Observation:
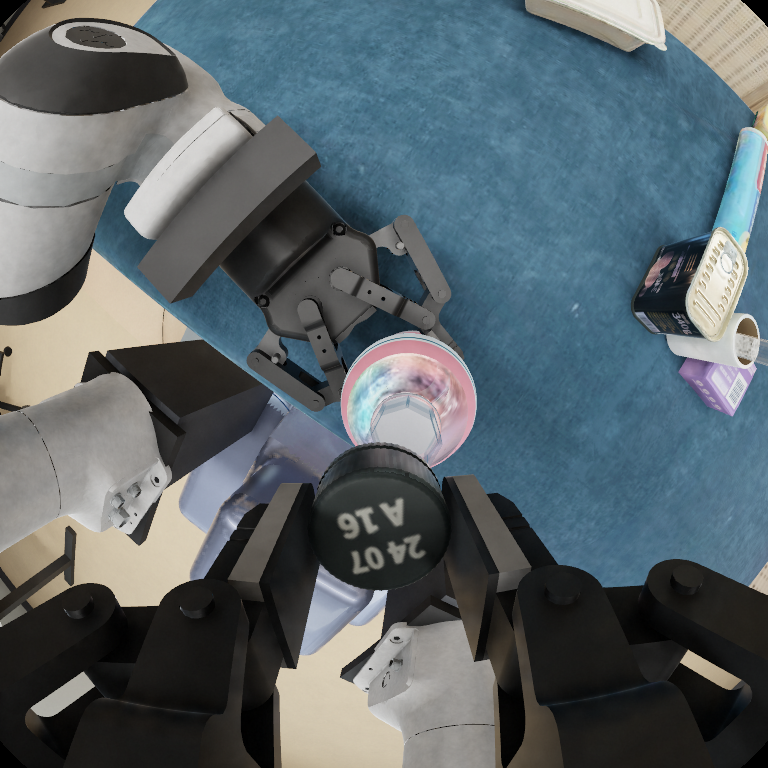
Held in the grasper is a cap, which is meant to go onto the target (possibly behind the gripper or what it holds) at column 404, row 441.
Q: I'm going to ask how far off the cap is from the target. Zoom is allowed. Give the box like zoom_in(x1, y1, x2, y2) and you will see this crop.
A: zoom_in(260, 420, 480, 640)
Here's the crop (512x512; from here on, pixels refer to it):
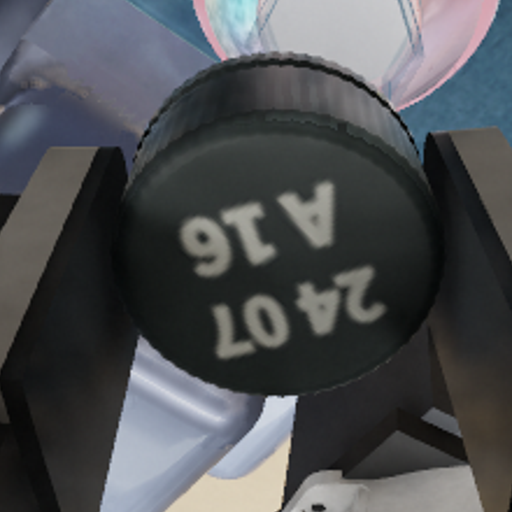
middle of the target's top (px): [335, 49]
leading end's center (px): [277, 187]
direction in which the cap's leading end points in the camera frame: [-0.02, -0.10, 0.99]
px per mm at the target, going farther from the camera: 6.6
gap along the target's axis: 34 mm
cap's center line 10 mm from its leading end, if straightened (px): [265, 234]
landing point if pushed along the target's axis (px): [302, 78]
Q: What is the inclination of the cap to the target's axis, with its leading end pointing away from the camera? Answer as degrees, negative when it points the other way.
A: 4
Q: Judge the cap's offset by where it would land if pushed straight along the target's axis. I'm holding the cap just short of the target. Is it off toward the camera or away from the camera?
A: It's off away from the camera.
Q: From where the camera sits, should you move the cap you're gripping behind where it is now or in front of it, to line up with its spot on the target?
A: In front
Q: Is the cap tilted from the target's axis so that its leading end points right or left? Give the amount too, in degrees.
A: 6° left
